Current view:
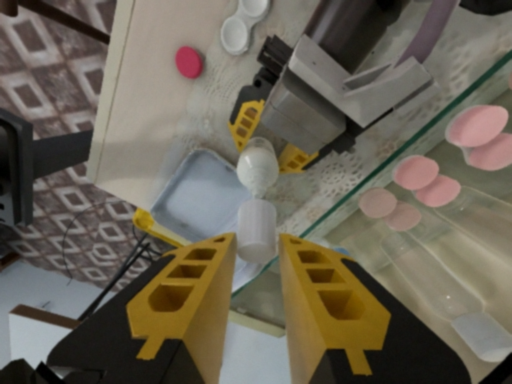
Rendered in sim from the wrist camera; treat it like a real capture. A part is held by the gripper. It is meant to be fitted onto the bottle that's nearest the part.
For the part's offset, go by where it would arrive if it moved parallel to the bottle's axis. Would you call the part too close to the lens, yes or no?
Yes
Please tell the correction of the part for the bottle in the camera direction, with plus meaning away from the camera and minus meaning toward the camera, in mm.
+1.7 mm
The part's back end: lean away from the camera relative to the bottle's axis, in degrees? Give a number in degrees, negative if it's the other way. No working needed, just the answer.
8.8
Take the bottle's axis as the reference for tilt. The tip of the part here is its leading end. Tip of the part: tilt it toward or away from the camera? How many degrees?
Away, 8.8°
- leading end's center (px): [257, 212]
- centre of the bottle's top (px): [257, 196]
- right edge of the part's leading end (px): [276, 213]
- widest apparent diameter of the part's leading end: 38 px
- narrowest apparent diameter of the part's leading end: 27 px
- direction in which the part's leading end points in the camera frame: [0.02, -0.62, 0.78]
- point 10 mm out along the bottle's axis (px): [257, 203]
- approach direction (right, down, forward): [0.03, -0.49, 0.87]
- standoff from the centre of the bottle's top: 23.3 mm
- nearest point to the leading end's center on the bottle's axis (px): [256, 214]
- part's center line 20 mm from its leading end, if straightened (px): [256, 234]
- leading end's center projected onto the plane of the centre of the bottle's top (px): [257, 194]
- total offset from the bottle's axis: 1.7 mm
